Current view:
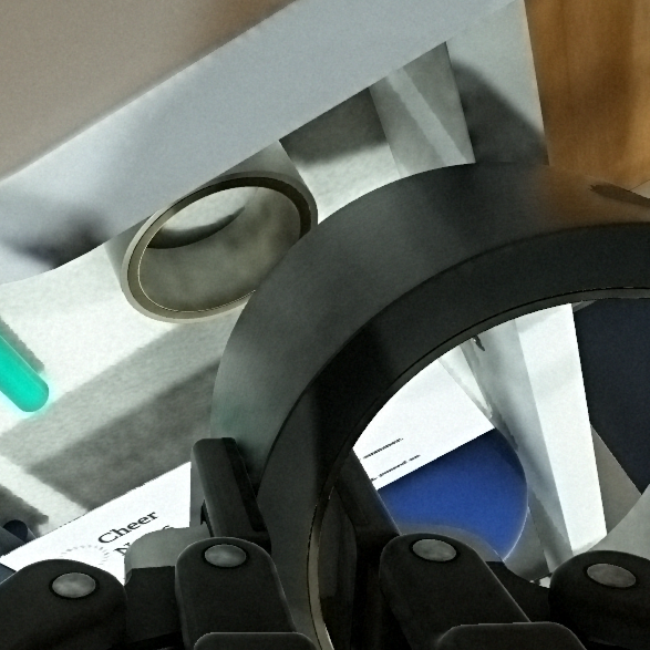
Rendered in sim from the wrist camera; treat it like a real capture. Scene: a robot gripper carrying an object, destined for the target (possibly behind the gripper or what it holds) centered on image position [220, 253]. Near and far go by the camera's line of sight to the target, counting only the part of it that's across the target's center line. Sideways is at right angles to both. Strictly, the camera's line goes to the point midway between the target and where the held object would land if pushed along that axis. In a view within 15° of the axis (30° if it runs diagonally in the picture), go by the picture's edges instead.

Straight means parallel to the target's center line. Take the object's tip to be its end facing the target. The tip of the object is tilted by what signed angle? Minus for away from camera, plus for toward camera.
-36°
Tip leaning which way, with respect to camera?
Away from the camera.
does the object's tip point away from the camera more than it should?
yes
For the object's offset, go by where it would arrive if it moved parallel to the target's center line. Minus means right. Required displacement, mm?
27 mm
